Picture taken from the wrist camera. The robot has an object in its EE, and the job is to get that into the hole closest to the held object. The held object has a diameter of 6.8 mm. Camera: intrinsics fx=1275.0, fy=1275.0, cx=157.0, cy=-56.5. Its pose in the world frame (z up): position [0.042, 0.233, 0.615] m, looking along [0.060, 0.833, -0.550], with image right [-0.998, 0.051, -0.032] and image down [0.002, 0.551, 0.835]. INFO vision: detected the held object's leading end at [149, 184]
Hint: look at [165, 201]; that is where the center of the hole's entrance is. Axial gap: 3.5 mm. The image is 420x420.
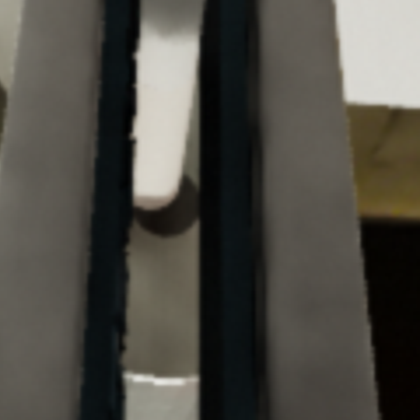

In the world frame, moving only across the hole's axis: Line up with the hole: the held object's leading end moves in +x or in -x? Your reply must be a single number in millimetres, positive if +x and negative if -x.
-2.2
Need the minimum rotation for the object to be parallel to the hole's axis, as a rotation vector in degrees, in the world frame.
[-5, 1, -3]
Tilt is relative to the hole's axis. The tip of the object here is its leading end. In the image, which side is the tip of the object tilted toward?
Right
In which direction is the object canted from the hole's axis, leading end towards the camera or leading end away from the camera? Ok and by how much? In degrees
towards, 4°
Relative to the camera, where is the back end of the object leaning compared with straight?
Away from the camera
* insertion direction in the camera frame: [-0.11, 0.54, 0.83]
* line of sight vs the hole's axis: 23°
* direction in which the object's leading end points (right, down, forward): [-0.06, 0.62, 0.78]
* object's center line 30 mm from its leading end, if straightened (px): [183, 65]
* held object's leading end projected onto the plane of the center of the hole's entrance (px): [146, 195]
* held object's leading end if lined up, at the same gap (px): [168, 190]
